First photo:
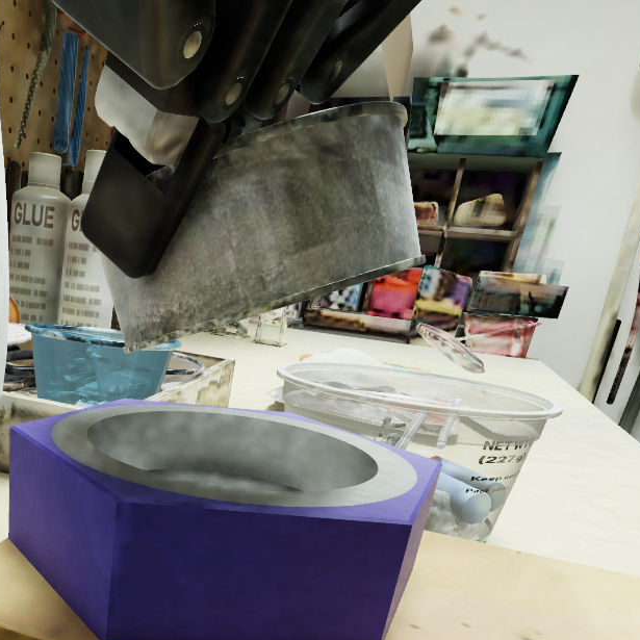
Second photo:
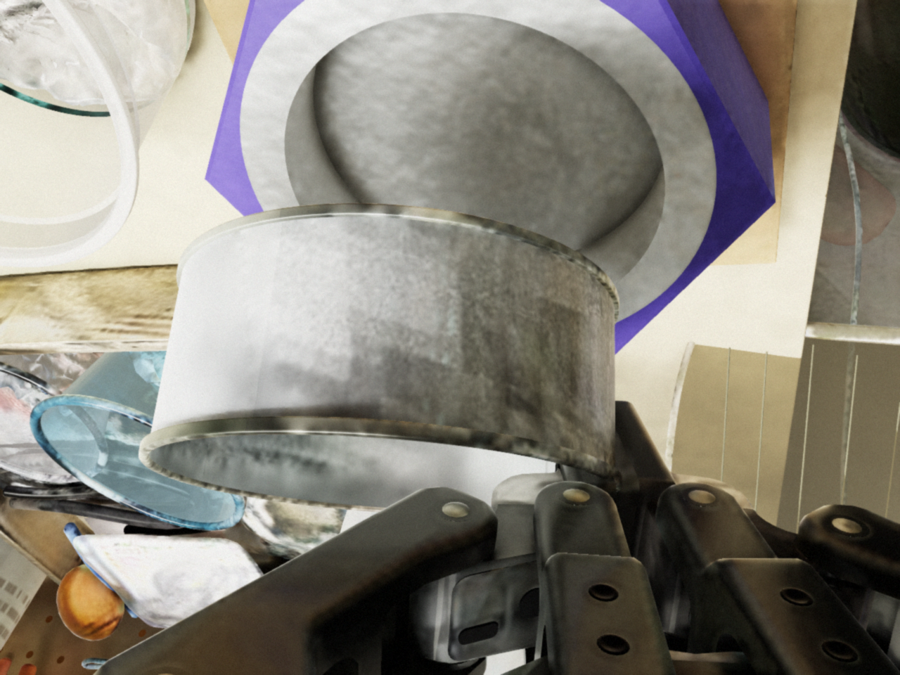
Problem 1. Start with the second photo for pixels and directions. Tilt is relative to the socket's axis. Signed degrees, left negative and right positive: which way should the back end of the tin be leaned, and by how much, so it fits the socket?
-11°

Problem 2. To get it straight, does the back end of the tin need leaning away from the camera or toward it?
Toward the camera

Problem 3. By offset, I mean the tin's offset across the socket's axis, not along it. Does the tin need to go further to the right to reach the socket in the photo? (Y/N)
Y

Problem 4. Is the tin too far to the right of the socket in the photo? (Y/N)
N

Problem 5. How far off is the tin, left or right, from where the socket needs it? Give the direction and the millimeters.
6.8 mm left
